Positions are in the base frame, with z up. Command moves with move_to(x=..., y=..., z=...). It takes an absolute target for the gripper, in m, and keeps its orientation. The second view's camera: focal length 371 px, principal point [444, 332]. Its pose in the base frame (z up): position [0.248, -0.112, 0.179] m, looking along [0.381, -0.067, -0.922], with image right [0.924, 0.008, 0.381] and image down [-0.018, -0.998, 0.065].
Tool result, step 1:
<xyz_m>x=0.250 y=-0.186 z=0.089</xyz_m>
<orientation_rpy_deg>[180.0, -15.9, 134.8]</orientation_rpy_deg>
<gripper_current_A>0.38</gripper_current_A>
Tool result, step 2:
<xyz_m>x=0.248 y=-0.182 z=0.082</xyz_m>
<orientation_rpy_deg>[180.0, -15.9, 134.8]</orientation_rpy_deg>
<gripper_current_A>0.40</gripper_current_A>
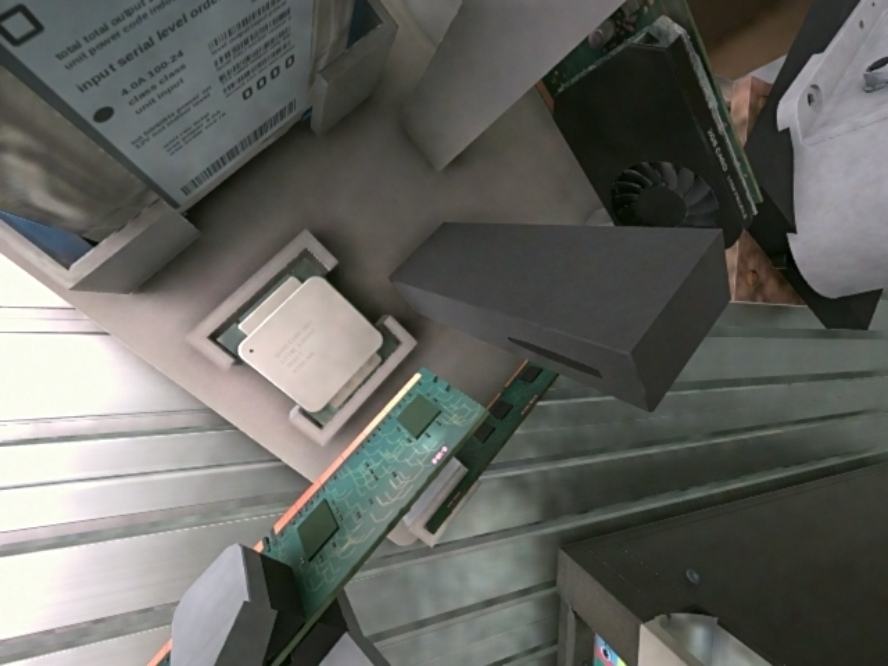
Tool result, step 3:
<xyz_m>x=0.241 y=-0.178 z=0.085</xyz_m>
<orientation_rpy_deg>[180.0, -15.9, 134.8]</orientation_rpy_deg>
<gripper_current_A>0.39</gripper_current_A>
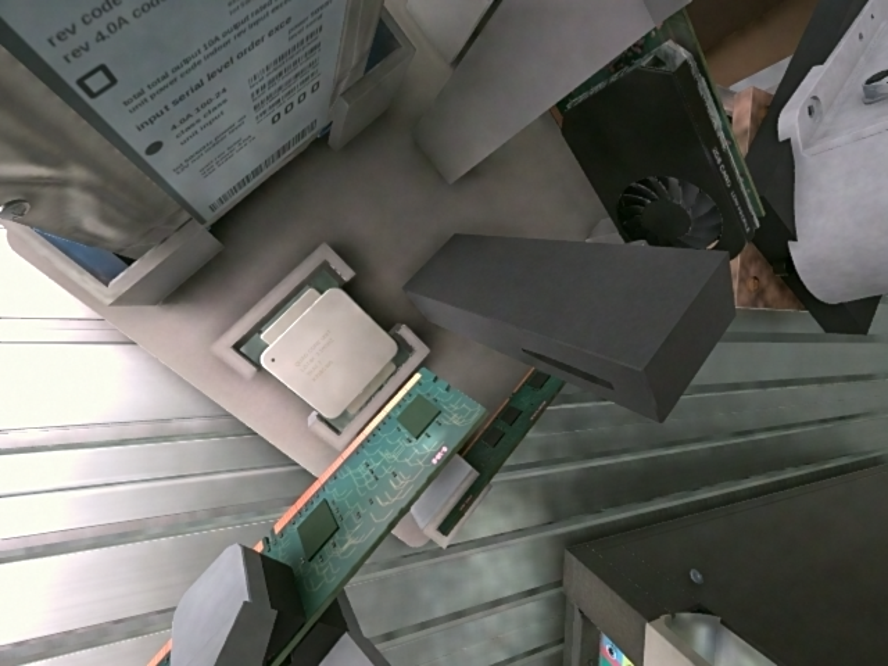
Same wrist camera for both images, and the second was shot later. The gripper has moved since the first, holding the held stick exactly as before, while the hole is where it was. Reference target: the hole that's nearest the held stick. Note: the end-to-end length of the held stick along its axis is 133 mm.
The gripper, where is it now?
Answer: x=0.241 y=-0.178 z=0.085
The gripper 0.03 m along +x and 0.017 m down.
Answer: move_to(x=0.271, y=-0.178, z=0.068)
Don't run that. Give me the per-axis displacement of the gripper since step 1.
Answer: x=-0.009 y=0.008 z=-0.004
